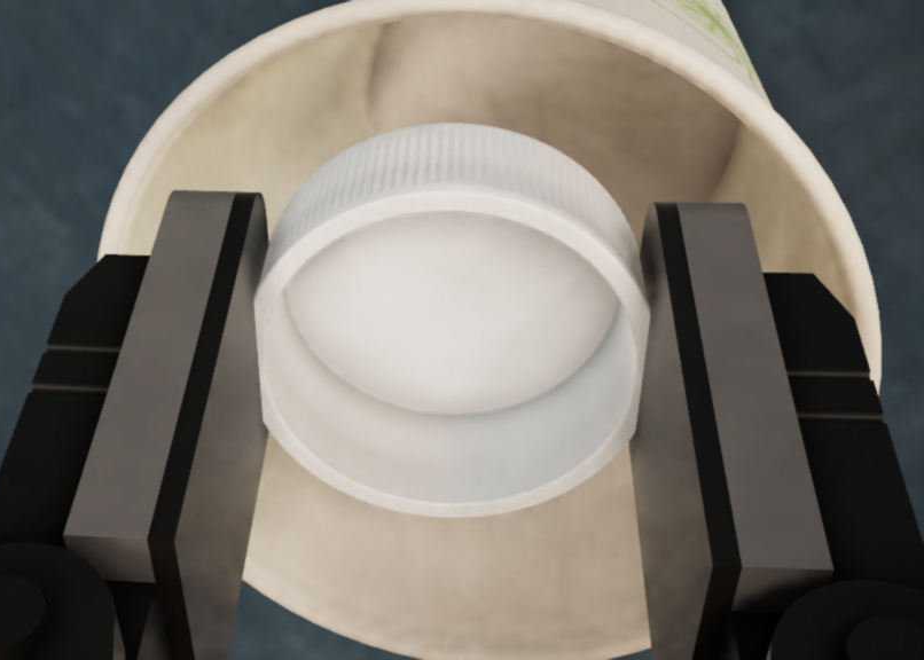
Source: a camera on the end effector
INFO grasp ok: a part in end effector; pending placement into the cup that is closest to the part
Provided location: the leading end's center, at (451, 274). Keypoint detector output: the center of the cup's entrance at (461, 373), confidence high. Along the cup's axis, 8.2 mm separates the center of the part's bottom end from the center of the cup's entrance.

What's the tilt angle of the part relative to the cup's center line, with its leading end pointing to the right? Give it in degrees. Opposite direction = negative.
-10.6

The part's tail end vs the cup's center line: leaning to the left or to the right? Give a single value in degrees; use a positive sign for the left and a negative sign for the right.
-10.6

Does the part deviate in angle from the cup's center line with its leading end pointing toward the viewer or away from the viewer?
toward

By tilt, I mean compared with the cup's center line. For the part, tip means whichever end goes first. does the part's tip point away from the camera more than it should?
no

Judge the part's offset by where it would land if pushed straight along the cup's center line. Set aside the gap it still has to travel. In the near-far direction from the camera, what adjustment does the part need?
Move it farther from the camera.

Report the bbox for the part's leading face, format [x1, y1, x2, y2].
[273, 115, 634, 411]

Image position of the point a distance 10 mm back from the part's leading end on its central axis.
(448, 345)

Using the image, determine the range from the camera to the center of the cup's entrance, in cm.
13.4 cm

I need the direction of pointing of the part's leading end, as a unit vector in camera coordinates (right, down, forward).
[0.09, -0.60, 0.80]

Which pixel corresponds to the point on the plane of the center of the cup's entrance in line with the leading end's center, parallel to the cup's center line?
(466, 235)
